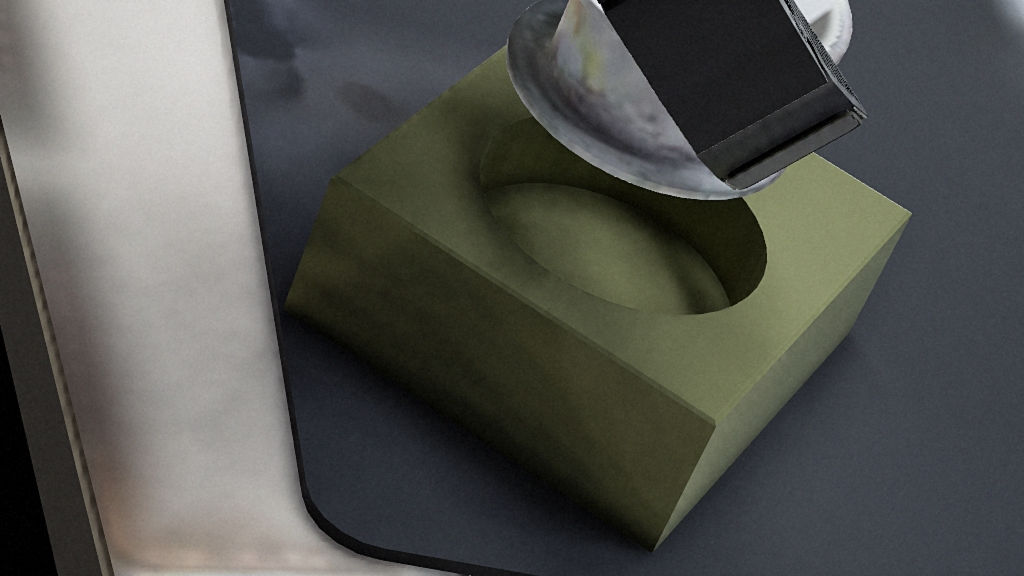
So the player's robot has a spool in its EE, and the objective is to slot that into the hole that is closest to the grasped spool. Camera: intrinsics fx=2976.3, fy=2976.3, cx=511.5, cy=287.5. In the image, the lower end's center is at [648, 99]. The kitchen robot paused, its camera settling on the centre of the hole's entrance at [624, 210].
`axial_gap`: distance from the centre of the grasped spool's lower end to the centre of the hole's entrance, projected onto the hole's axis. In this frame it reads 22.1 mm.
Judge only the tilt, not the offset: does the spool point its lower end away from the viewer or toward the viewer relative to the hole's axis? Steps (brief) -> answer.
Lower end at [648, 99]
10 mm back along its center line: [667, 59]
If it were straight, that would be at [667, 57]
The difference has a component of 1.5 px toward the viewer
At about 2.87 px/mm, that's 1.5 / 2.87 = 0.5 mm
Its tail end leans asin(0.5 / 10) = 3° that way, so its lower end points away from the viewer
Final answer: Away

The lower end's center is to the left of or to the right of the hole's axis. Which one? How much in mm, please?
Left, 4.5 mm

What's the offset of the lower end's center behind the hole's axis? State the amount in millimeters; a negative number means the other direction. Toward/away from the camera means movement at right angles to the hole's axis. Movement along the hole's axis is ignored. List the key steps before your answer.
Lower end at [648, 99], hole at [624, 210]
Gap along the axis ≈ 22.1 mm
Pushed straight in, it lands at [609, 188]
Its miss has a component of 14.5 px away from the viewer
Scale that way ≈ 2.99 px/mm
Offset = 14.5 / 2.99 = 4.8 mm
Final answer: 4.8

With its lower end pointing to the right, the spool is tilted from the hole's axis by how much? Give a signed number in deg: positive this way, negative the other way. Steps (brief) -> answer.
Lower end at [648, 99]
10 mm back along its center line: [667, 59]
If it were straight, that would be at [667, 57]
The difference has a component of 1.1 px to the right
At about 5.4 px/mm, that's 1.1 / 5.4 = 0.2 mm
Its tail end leans asin(0.2 / 10) = 1° that way, so its lower end points to the left
Final answer: -1

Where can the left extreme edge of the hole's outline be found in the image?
[484, 148]

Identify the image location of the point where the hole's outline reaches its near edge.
[587, 294]

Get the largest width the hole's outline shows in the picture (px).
305 px

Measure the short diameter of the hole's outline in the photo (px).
171 px

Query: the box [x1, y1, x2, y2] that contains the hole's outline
[480, 113, 766, 315]

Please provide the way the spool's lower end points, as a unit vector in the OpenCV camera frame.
[-0.32, 0.69, 0.64]

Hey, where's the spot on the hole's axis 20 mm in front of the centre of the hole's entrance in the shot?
[660, 130]

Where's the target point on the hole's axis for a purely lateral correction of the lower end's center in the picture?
[664, 122]
